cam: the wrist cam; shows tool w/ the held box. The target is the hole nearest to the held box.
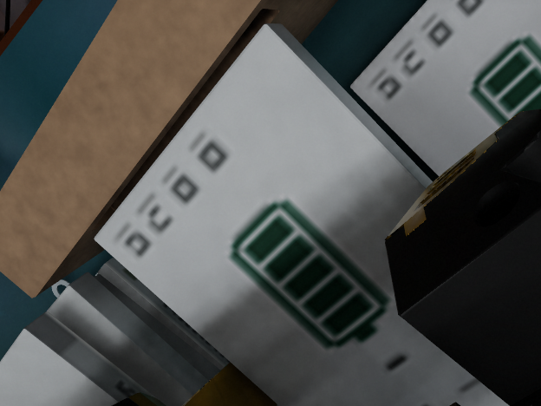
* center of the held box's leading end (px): [179, 138]
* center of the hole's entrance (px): [179, 128]
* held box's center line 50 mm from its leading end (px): [313, 268]
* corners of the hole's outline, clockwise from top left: [262, 8], [280, 10], [120, 214], [90, 231]
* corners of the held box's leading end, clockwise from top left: [264, 21], [280, 22], [117, 223], [91, 239]
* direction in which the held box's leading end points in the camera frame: [-0.71, -0.69, -0.14]
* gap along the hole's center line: 3 mm
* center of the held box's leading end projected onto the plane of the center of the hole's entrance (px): [171, 131]
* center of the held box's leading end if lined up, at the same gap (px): [186, 135]

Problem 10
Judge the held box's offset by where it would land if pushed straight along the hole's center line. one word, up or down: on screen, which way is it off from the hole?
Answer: down

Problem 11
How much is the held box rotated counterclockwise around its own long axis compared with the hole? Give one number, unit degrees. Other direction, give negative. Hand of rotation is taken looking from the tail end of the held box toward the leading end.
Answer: -0.5

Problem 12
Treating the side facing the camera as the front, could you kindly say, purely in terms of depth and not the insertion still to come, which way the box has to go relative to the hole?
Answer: Toward the back
